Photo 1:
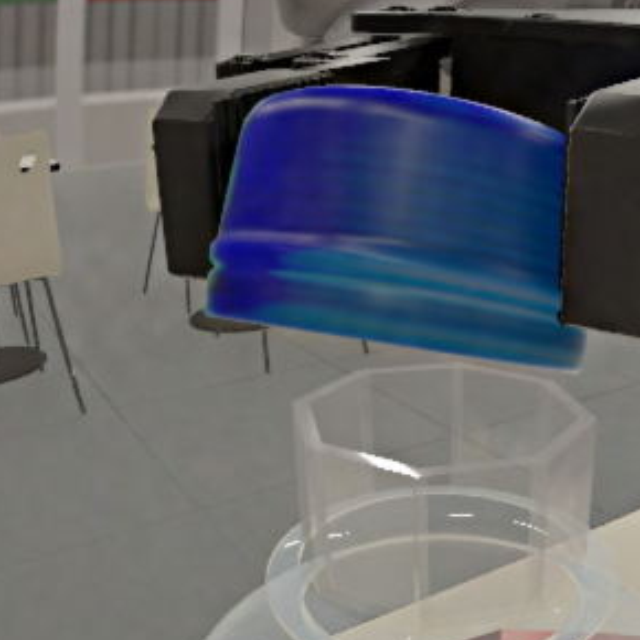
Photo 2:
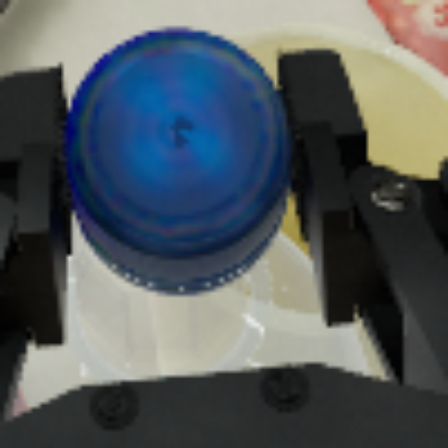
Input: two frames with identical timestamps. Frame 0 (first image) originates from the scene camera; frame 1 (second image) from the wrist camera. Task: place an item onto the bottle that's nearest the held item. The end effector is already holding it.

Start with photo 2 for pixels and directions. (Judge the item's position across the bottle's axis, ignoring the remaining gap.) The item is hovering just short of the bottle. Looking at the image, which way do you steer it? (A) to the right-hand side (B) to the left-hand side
B
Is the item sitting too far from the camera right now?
Yes
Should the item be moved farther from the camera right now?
No
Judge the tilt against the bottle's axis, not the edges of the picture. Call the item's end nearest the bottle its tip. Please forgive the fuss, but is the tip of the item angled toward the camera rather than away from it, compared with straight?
No
